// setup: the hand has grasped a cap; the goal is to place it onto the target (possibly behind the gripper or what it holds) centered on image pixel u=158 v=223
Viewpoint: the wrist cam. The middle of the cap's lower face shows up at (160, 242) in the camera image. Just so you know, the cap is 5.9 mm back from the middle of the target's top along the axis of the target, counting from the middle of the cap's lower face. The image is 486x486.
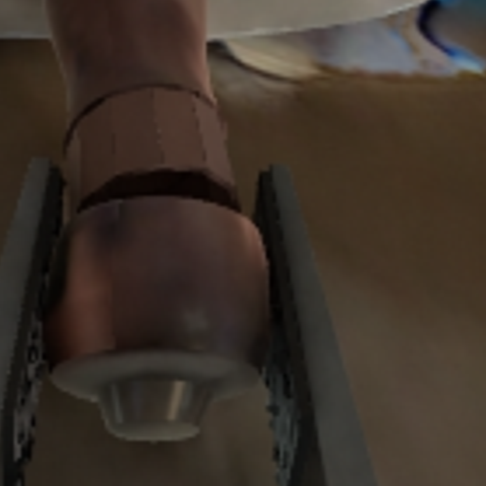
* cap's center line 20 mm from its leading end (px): (156, 358)
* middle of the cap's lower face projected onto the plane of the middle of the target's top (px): (156, 216)
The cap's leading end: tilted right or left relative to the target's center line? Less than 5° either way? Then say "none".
right
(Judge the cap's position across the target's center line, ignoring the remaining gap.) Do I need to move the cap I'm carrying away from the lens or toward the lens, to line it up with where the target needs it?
I need to move it away from the lens.
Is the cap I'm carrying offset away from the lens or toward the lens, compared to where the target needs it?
It's offset toward the lens.
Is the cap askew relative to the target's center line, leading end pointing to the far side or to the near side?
near side
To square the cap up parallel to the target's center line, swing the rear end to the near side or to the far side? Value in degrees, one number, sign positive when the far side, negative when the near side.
-12.4
